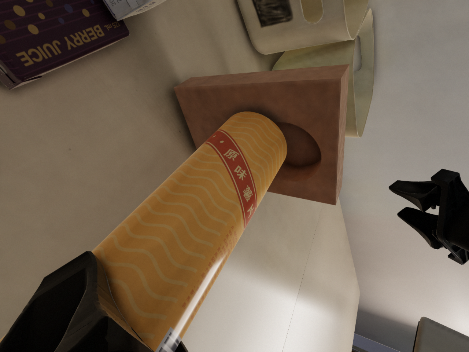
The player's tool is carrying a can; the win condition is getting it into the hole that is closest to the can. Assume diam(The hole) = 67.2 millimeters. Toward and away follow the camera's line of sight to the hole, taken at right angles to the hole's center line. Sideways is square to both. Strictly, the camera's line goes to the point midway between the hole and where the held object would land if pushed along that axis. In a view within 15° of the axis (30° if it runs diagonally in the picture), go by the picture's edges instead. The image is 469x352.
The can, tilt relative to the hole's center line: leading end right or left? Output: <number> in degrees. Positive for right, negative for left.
-1
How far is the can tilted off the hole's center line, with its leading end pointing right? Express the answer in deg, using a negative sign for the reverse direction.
-1
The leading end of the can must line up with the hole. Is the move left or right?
right
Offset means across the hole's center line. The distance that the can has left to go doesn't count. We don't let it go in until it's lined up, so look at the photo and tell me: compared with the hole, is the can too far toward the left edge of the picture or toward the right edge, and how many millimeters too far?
Toward the left edge, 30.1 mm
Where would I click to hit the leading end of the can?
(253, 143)
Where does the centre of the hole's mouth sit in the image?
(285, 154)
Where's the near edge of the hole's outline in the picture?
(304, 130)
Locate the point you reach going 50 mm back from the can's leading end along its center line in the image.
(228, 175)
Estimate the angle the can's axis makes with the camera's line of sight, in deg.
42°
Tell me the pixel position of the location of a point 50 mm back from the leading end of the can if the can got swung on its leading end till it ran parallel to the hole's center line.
(227, 175)
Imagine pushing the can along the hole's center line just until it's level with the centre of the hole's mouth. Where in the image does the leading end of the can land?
(257, 139)
